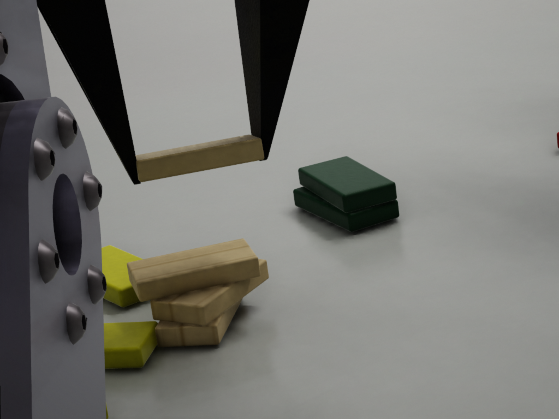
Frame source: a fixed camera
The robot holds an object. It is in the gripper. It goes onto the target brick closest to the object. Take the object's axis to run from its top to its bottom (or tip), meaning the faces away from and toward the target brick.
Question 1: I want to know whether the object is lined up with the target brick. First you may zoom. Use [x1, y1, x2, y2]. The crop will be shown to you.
[60, 40, 360, 340]
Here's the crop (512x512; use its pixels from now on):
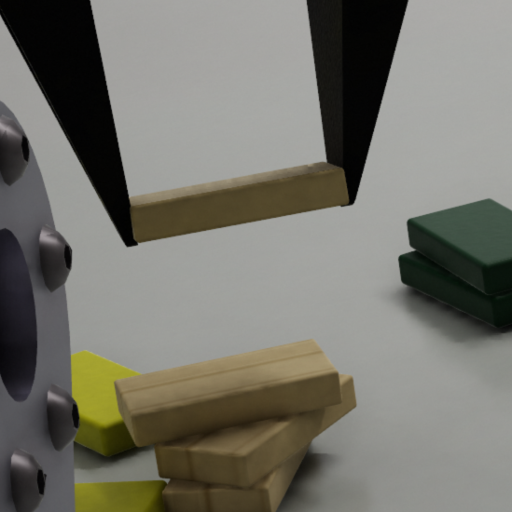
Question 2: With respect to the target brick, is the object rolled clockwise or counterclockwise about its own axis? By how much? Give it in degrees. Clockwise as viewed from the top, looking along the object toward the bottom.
clockwise, 2°
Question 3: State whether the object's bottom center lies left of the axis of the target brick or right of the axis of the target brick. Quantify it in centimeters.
right, 0.66 cm
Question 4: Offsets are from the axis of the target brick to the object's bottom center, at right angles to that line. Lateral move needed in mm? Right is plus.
-6.6 mm
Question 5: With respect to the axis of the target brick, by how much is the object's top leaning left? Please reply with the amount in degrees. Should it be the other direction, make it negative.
+1
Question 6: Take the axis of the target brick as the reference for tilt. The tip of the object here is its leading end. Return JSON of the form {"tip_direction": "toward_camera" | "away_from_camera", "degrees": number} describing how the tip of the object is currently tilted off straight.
{"tip_direction": "toward_camera", "degrees": 12}
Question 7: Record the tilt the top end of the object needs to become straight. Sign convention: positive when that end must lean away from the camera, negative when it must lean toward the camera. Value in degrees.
-12°
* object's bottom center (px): x=236, y=219
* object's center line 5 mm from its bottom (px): x=231, y=193
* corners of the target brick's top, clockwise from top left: x=111, y=379, x=315, y=336, x=340, y=370, x=130, y=415
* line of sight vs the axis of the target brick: 70°
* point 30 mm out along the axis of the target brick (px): x=201, y=225
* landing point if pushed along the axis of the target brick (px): x=259, y=370
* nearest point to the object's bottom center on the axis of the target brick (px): x=201, y=224
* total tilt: 12°
